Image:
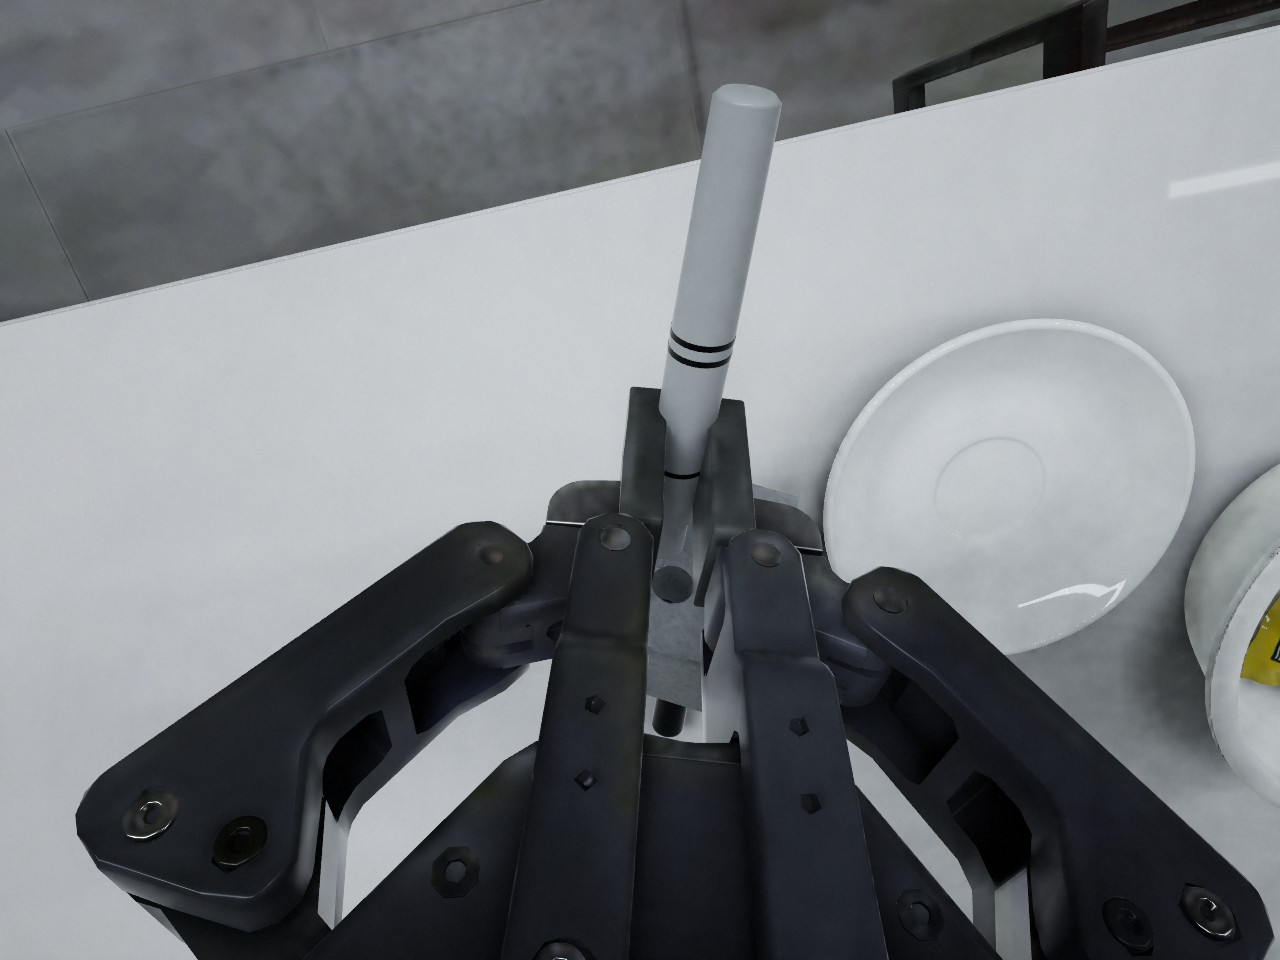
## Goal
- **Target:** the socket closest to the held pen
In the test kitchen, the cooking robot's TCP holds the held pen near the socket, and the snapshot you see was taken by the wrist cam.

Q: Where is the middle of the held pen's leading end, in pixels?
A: (658, 566)

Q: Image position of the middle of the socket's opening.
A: (672, 584)

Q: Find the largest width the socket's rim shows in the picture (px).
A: 43

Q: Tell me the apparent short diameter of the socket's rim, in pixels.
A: 37

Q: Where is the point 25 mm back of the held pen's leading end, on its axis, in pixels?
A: (672, 487)

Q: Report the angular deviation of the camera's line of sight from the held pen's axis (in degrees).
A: 42

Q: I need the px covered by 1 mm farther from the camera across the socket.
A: 3.6

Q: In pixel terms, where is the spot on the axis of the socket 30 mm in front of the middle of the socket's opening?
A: (695, 514)

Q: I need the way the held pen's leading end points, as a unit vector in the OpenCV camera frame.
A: [-0.10, 0.74, 0.66]

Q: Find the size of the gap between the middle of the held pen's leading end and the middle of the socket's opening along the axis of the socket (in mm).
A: 6.2

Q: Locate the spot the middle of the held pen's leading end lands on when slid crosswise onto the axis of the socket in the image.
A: (676, 571)

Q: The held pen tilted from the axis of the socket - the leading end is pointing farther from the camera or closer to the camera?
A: closer

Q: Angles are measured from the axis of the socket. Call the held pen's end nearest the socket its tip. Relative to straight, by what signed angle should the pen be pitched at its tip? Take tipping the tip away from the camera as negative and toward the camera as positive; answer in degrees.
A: -10°

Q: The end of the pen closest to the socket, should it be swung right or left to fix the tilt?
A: It should be swung left.

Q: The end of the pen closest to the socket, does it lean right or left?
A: It leans right.
